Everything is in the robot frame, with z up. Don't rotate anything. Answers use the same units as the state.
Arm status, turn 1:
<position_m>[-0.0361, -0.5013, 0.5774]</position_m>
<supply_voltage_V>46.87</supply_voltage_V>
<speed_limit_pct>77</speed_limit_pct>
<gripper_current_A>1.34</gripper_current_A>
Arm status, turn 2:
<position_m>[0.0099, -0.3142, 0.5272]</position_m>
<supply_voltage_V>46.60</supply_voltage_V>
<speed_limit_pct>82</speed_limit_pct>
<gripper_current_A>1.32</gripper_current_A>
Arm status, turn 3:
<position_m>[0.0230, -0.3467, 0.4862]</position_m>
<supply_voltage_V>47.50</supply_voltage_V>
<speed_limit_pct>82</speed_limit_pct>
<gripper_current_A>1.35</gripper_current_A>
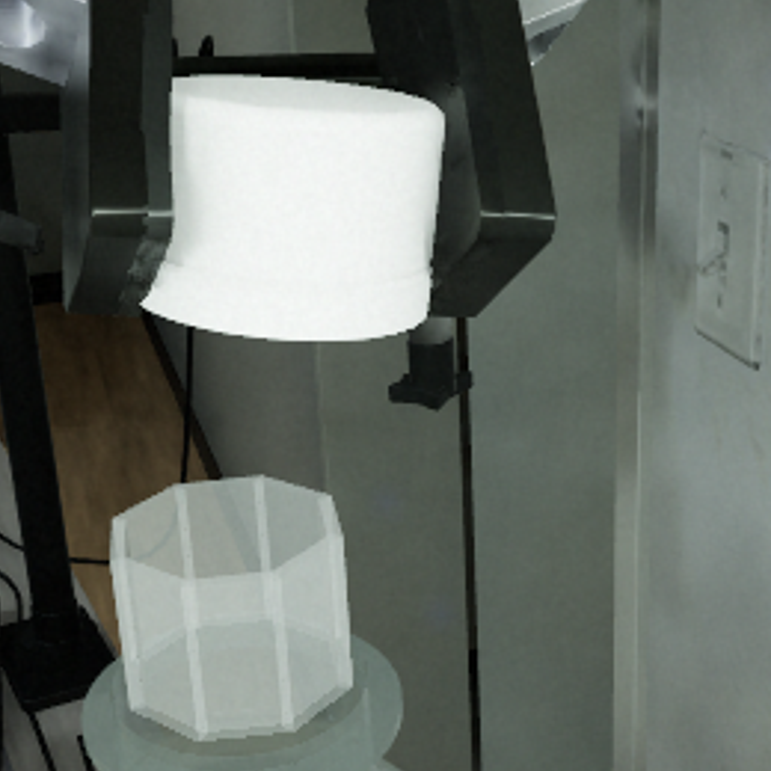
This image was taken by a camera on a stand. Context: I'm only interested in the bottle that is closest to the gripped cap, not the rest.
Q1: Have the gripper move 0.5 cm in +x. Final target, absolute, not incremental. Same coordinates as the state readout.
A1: [0.0280, -0.3467, 0.4862]
